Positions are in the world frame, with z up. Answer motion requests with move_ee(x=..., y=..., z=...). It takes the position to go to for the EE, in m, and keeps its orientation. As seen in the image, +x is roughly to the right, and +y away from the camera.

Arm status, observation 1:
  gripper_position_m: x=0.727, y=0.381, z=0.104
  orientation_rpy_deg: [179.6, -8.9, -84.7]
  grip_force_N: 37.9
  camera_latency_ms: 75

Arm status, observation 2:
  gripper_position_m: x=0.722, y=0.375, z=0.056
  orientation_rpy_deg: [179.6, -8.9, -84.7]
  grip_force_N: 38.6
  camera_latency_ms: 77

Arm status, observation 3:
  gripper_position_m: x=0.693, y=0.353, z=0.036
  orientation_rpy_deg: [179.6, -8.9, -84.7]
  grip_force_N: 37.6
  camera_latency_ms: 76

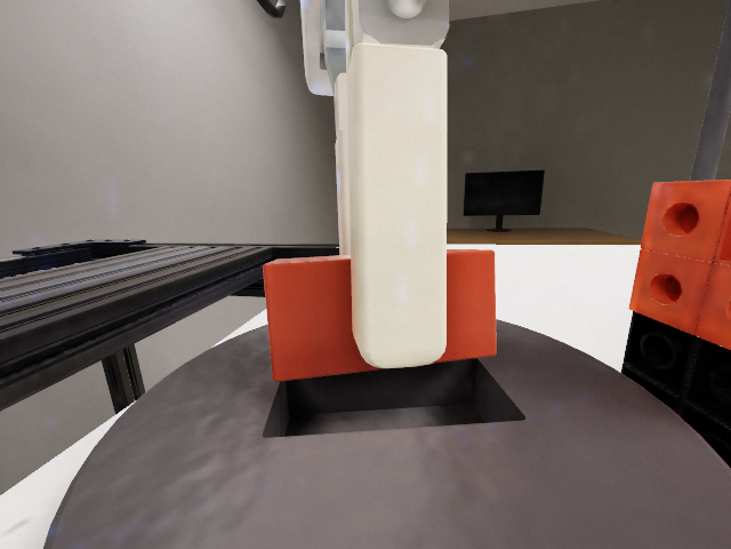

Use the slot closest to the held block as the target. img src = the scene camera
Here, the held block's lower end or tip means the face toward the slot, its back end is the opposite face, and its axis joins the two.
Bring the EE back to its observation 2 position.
move_ee(x=0.722, y=0.375, z=0.056)

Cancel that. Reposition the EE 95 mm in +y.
move_ee(x=0.693, y=0.448, z=0.036)

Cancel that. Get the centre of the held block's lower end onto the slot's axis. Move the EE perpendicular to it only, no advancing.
move_ee(x=0.694, y=0.342, z=0.036)
